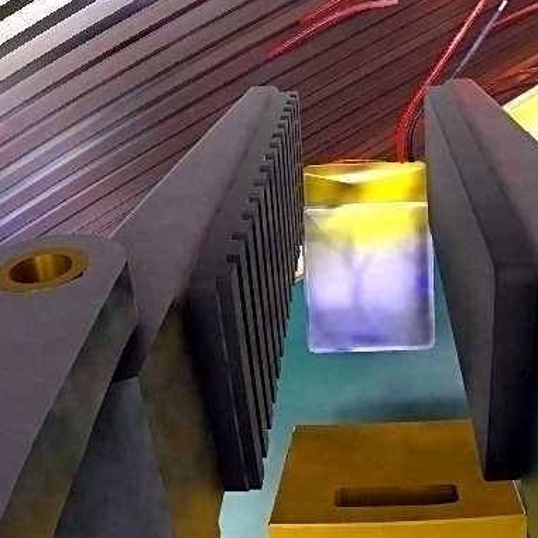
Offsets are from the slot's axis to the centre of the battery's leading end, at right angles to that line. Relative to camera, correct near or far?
Far

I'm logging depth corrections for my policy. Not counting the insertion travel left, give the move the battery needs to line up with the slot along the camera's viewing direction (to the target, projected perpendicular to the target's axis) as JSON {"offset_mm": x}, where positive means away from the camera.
{"offset_mm": 1.7}

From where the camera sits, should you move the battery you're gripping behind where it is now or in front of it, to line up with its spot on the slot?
Behind

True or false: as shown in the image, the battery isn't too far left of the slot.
False

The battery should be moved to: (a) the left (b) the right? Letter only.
b
